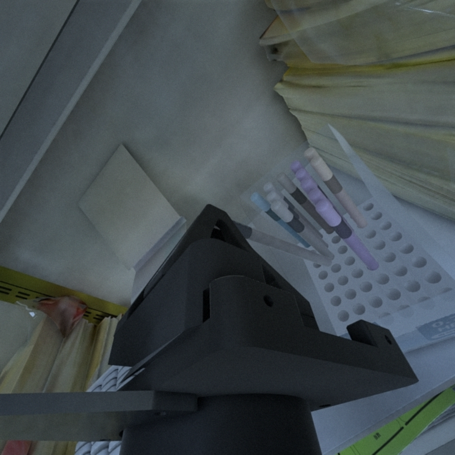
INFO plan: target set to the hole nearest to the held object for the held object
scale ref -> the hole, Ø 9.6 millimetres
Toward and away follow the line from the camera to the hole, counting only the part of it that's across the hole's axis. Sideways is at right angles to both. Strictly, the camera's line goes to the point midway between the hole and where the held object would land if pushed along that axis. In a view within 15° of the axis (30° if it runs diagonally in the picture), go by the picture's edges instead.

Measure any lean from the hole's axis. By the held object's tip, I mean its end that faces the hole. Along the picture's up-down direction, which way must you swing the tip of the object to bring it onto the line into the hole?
Downward

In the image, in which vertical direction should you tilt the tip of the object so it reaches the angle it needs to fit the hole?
Down

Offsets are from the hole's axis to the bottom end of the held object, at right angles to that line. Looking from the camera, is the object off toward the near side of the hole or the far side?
Far side
